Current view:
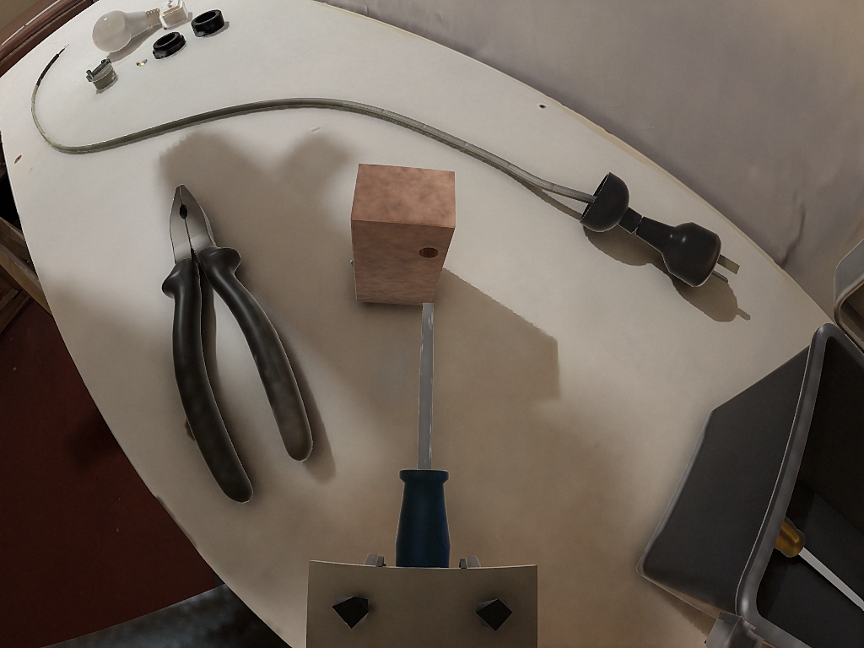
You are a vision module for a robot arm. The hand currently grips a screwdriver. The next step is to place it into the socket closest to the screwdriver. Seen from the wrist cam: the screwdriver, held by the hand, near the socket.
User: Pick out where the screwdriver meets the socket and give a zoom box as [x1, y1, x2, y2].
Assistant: [290, 180, 520, 410]
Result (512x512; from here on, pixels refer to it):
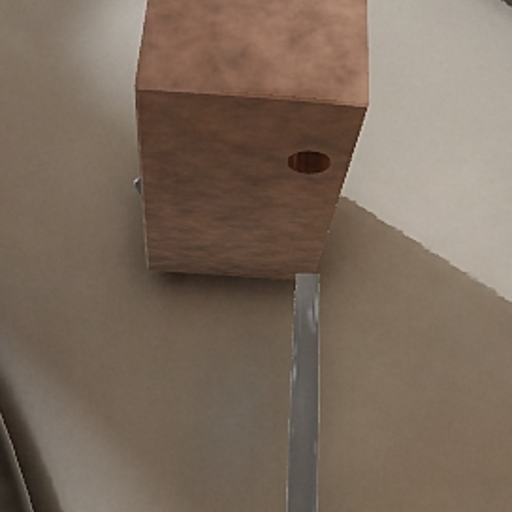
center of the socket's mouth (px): (309, 162)
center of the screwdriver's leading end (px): (307, 274)
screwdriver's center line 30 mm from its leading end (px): (303, 435)
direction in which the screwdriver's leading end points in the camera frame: [0.02, -0.93, 0.36]
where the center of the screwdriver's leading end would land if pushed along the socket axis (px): (310, 146)
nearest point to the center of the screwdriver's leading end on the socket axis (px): (306, 287)
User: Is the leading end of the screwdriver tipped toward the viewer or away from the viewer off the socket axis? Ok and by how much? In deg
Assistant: toward, 1°
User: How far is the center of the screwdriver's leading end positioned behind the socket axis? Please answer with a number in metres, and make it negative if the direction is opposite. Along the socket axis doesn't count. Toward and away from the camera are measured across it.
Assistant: -0.006
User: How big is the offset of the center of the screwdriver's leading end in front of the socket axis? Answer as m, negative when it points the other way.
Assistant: 0.006
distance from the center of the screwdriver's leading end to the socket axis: 0.006 m
